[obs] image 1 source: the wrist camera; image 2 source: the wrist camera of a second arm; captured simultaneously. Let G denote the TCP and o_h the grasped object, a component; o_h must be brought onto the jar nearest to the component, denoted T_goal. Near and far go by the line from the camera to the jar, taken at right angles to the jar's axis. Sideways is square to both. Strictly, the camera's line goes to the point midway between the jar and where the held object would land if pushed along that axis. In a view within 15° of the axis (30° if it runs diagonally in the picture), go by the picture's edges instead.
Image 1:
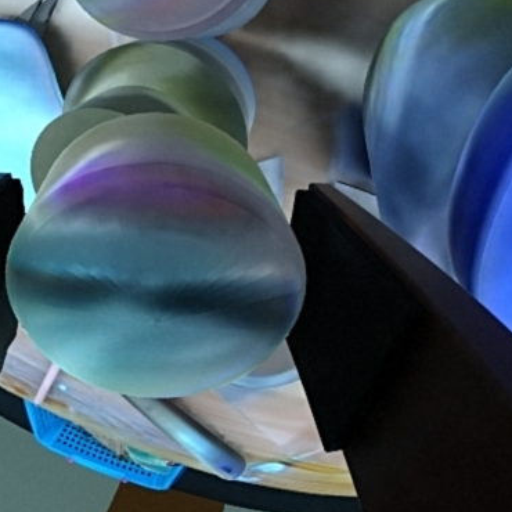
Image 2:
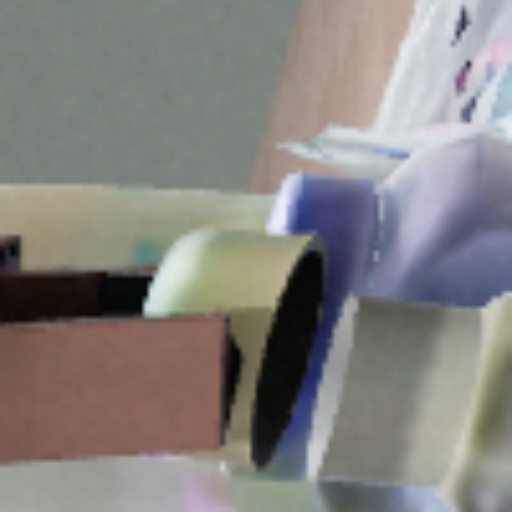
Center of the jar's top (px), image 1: [105, 192]
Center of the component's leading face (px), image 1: [156, 234]
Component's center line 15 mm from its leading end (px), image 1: [155, 286]
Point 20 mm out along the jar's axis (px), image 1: [61, 245]
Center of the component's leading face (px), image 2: [288, 352]
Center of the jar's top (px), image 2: [330, 386]
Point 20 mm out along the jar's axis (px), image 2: [214, 378]
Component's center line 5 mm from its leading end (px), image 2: [260, 349]
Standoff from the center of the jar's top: 7.3 mm
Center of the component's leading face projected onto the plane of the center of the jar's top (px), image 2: [330, 355]
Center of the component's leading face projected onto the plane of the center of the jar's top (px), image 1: [166, 215]

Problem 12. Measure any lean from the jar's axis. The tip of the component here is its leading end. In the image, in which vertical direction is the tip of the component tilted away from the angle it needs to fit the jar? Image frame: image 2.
Down

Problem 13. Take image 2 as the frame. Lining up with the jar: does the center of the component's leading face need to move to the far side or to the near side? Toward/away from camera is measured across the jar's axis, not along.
Near side

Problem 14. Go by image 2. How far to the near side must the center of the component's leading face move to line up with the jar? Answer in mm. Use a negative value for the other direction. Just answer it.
12.6

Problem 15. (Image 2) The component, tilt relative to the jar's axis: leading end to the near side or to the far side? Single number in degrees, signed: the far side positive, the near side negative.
-15

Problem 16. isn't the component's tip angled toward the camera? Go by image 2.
yes

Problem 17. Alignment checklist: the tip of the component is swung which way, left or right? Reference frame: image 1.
left
